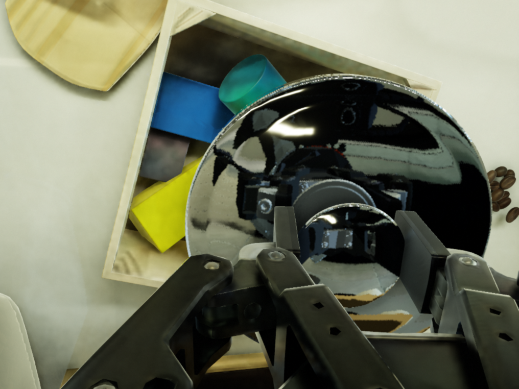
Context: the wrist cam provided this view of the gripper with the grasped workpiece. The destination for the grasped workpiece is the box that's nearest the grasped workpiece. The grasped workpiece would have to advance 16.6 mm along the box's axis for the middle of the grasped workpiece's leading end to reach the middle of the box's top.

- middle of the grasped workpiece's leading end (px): (331, 219)
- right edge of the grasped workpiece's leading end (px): (472, 220)
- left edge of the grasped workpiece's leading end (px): (190, 218)
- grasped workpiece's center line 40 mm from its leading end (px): (348, 259)
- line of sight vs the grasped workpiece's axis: 23 degrees
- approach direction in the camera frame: [-0.18, -0.27, 0.95]
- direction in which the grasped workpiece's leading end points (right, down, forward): [0.01, -0.30, 0.95]
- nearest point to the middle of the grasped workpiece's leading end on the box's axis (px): (282, 187)
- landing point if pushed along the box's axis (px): (319, 208)

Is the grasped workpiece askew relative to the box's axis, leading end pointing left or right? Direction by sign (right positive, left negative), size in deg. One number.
11

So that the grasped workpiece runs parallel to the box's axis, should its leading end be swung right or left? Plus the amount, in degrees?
left, 11 degrees

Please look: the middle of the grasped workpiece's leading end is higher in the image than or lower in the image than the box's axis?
lower

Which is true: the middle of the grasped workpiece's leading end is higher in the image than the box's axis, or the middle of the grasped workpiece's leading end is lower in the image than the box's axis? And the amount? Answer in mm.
lower, 16.0 mm

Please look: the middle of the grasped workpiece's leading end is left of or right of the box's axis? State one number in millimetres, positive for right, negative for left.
23.1

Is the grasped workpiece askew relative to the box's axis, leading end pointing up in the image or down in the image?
up

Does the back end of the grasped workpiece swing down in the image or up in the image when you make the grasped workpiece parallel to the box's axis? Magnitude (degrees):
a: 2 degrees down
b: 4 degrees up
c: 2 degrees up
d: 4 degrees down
c
